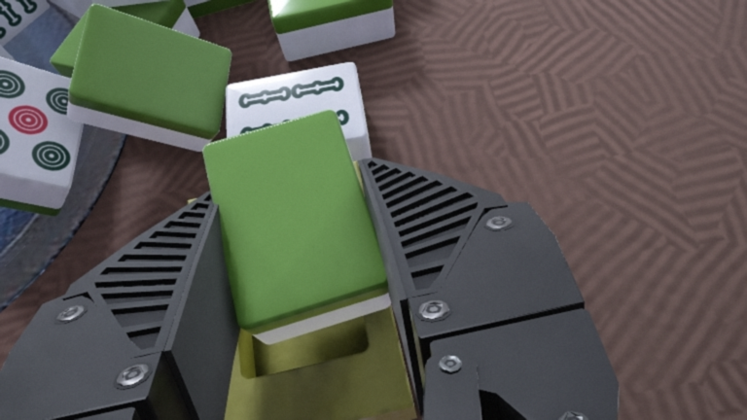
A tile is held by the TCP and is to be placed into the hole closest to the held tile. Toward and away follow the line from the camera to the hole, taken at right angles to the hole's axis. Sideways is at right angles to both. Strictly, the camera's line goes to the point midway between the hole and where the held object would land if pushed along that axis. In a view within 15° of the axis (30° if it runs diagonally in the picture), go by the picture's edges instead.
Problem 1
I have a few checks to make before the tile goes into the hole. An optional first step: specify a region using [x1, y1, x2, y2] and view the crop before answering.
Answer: [170, 60, 510, 400]
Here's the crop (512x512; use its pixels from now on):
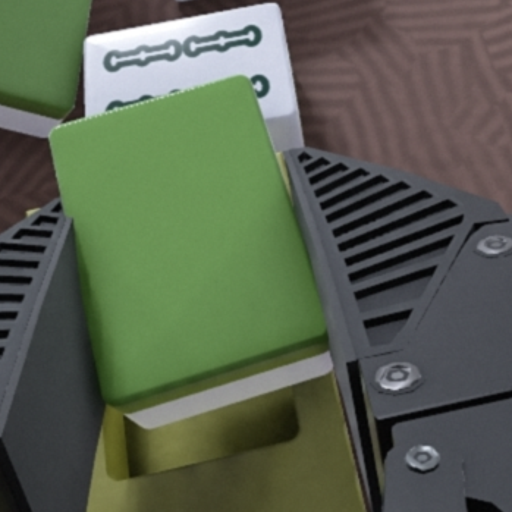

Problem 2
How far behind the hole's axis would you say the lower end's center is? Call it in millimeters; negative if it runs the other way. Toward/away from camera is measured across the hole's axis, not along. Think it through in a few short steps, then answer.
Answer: Lower end at (205, 275), hole at (186, 334)
Gap along the axis ≈ 12.9 mm
Pushed straight in, it lands at (219, 301)
Its miss has a component of 10.4 px away from the viewer
Scale that way ≈ 4.57 px/mm
Offset = 10.4 / 4.57 = 2.3 mm
Answer: 2.3

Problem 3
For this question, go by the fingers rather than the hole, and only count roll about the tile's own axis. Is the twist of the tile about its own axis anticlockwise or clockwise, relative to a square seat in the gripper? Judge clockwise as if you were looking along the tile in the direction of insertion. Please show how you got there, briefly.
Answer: Across its lower end, its midline runs from (113, 303) to (296, 248)
Square in the fingers, that would run from (112, 295) to (299, 256)
So it's rolled about 5° anticlockwise
Answer: Anticlockwise

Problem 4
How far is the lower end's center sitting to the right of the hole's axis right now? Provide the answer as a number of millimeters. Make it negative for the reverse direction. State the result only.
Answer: 8.9

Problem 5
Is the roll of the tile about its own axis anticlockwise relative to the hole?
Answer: Yes

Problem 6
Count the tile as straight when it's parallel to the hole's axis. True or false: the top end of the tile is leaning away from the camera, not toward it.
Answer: False

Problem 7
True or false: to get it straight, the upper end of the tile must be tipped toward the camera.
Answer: False
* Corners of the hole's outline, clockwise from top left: (86, 243), (254, 204), (301, 438), (107, 483)
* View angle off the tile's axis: 21°
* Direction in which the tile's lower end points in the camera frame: [0.04, 0.39, 0.92]
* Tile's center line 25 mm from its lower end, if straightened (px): (173, 213)
